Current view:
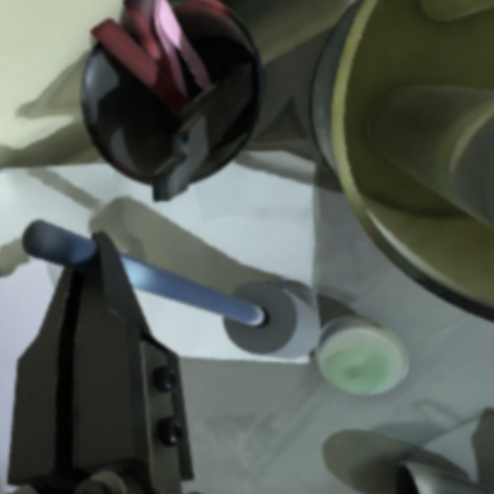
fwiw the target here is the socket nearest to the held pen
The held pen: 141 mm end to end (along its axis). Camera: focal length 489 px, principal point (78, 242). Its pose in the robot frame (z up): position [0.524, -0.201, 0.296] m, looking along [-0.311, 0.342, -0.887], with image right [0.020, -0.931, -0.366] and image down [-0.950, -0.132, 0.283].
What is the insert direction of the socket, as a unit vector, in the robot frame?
[-0.45, -0.30, -0.84]
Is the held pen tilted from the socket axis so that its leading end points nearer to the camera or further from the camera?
nearer
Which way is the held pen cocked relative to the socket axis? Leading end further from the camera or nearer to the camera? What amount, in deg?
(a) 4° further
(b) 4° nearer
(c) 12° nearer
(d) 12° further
b
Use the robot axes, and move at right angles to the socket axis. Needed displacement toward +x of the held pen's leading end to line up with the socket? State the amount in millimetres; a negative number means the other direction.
-0.1
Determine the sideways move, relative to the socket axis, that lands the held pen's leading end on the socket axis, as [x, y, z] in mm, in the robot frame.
[-0.1, 0.0, 0.1]
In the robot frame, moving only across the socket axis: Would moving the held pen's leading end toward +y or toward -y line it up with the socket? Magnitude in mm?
0.0 mm
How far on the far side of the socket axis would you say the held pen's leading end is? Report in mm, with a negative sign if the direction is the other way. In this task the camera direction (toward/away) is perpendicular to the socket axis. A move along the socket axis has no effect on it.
+0.1
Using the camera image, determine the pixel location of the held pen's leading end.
(254, 315)
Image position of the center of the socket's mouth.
(258, 317)
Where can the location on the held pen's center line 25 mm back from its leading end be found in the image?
(232, 307)
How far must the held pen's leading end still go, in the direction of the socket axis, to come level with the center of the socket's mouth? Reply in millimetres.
Unclear from this far: probably 1 to 26 mm. A closer look would settle it.
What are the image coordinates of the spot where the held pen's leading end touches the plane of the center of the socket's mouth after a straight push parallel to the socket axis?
(258, 316)
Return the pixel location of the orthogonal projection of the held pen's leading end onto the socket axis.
(254, 315)
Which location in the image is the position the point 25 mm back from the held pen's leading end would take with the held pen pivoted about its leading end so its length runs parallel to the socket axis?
(236, 308)
